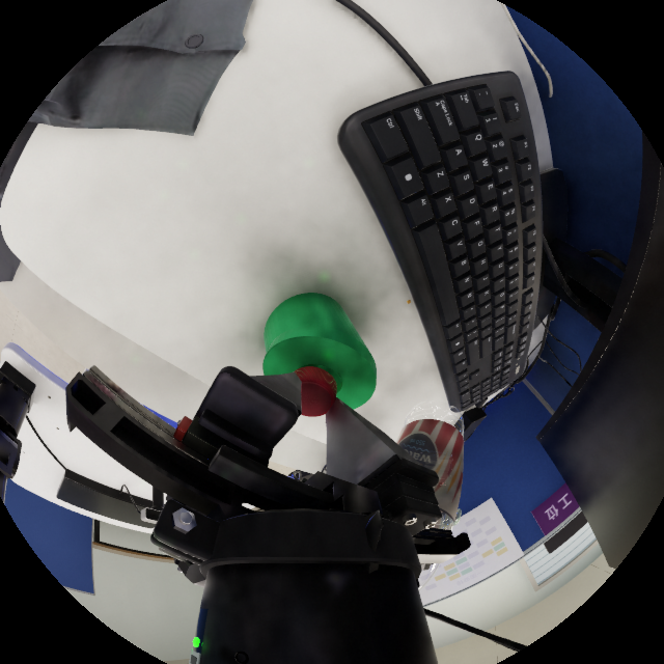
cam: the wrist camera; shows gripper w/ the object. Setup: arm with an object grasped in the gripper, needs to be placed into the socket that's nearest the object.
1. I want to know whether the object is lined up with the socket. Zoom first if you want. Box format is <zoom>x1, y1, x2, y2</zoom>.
<zoom>250, 330, 360, 440</zoom>
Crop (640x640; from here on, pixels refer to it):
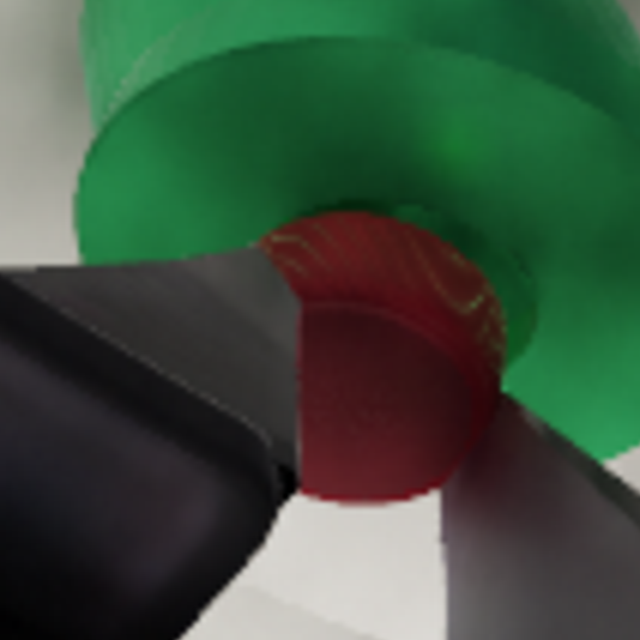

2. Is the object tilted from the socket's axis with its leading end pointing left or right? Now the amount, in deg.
left, 2°

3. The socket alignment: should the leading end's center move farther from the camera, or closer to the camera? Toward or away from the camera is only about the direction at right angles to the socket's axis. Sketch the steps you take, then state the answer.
Leading end at (361, 332), socket at (394, 301)
Gap along the axis ≈ 12.6 mm
Pushed straight in, it lands at (383, 246)
Its miss has a component of 51.2 px closer to the camera
Scale that way ≈ 5.62 px/mm
Offset = 51.2 / 5.62 = 9.1 mm
Final answer: farther

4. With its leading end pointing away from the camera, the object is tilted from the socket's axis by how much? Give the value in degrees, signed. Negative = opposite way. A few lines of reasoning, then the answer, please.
Leading end at (361, 332)
10 mm back along its center line: (349, 394)
If it were straight, that would be at (342, 407)
The difference has a component of 12.5 px closer to the camera
At about 5.59 px/mm, that's 12.5 / 5.59 = 2.2 mm
Its back end leans asin(2.2 / 10) = 13° that way, so its leading end points farther from the camera
Final answer: 13

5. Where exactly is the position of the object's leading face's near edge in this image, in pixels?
(387, 216)

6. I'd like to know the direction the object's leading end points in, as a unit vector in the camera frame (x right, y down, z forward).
[0.06, -0.45, 0.89]

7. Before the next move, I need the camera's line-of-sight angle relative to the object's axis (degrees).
40°
